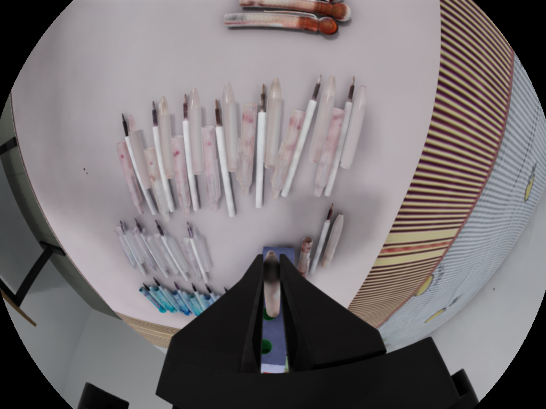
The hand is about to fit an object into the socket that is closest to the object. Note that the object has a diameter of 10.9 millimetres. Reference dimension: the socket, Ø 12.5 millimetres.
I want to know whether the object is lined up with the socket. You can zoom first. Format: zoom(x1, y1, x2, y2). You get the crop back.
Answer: zoom(220, 260, 320, 360)
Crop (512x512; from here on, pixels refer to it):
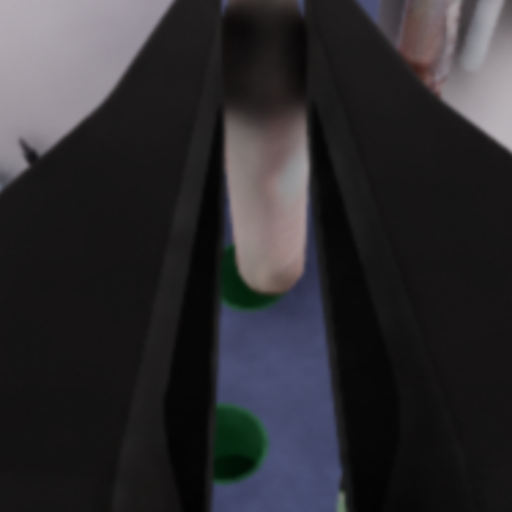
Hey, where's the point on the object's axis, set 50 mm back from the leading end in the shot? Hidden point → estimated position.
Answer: (266, 136)
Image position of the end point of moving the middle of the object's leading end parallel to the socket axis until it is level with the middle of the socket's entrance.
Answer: (271, 273)
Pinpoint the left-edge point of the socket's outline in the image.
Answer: (211, 276)
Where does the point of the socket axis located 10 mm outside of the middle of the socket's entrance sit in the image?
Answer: (247, 250)
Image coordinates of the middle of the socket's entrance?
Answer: (249, 275)
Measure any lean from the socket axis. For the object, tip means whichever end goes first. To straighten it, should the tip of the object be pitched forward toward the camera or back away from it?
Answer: The tip should be pitched forward toward the camera.
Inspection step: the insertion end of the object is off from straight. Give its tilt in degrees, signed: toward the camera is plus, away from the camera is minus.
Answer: -4°
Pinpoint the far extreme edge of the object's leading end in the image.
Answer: (269, 247)
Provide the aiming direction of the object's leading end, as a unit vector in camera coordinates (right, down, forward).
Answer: [0.01, 0.79, 0.61]
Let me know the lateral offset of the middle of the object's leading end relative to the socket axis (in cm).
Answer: 0.36 cm
